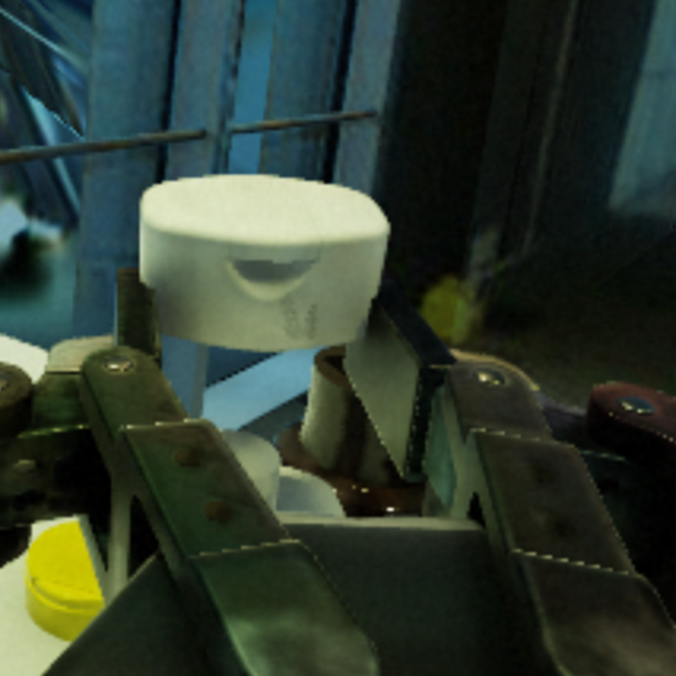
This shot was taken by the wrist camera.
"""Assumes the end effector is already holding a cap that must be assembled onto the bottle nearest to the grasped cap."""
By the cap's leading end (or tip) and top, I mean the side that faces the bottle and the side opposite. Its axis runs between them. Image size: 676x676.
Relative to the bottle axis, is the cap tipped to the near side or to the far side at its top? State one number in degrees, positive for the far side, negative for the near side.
-11
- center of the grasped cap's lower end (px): [251, 308]
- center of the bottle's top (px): [237, 451]
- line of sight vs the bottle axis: 60 degrees
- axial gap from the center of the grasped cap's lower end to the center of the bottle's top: 32.0 mm
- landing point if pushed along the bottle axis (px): [237, 450]
